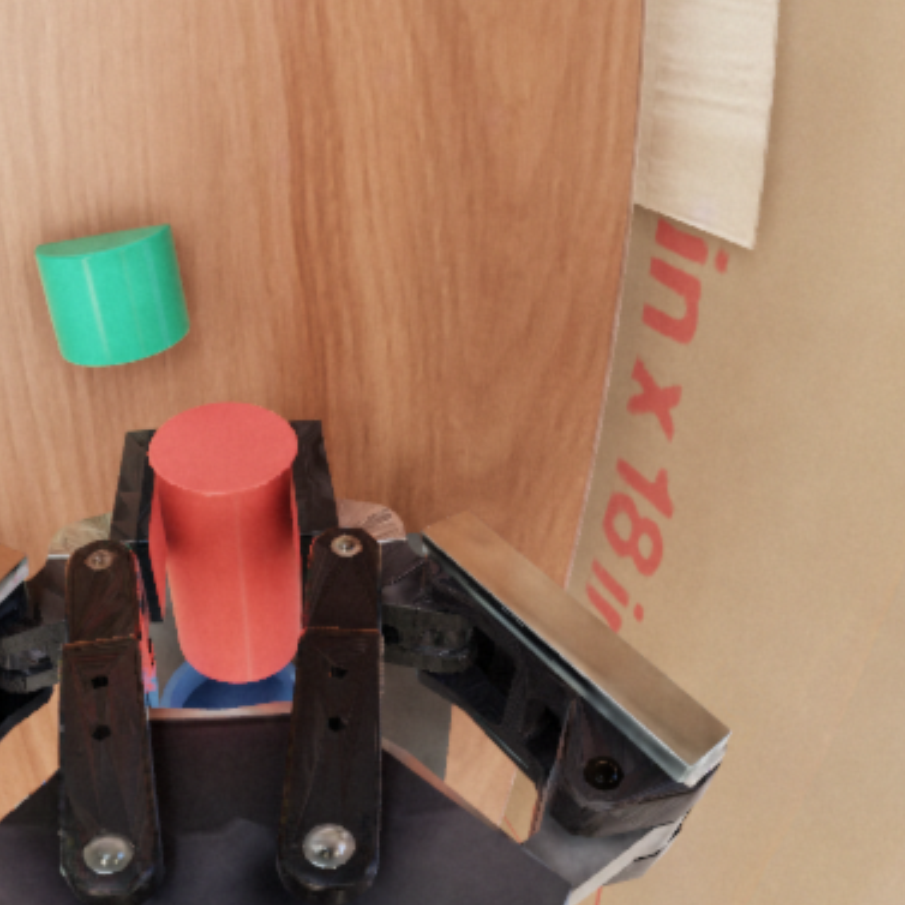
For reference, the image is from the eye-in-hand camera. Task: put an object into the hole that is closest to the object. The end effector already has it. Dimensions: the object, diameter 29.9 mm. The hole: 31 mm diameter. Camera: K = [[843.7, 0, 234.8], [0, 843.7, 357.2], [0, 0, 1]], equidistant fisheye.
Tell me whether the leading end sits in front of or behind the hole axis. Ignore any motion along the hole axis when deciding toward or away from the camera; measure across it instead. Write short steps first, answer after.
Leading end at (240, 635), hole at (233, 704)
Gap along the axis ≈ 2.5 mm
Pushed straight in, it lands at (241, 640)
Its miss has a component of 59.3 px away from the viewer
Scale that way ≈ 3.5 px/mm
Offset = 59.3 / 3.5 = 16.9 mm
So: behind

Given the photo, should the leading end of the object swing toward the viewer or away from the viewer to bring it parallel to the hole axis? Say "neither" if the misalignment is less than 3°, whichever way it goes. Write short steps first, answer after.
Leading end at (240, 635)
50 mm back along its center line: (226, 484)
If it were straight, that would be at (206, 507)
The difference has a component of 18.2 px away from the viewer
At about 3.63 px/mm, that's 18.2 / 3.63 = 5.0 mm
Its back end leans asin(5.0 / 50) = 6° that way, so its leading end points toward the viewer
So: away

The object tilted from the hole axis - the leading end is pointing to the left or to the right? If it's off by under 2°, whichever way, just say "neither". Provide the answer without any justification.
left

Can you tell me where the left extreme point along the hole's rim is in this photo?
(170, 721)

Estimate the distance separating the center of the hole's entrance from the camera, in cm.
20.5 cm

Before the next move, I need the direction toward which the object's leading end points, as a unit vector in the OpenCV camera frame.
[0.06, 0.84, 0.54]

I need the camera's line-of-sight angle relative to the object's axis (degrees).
39
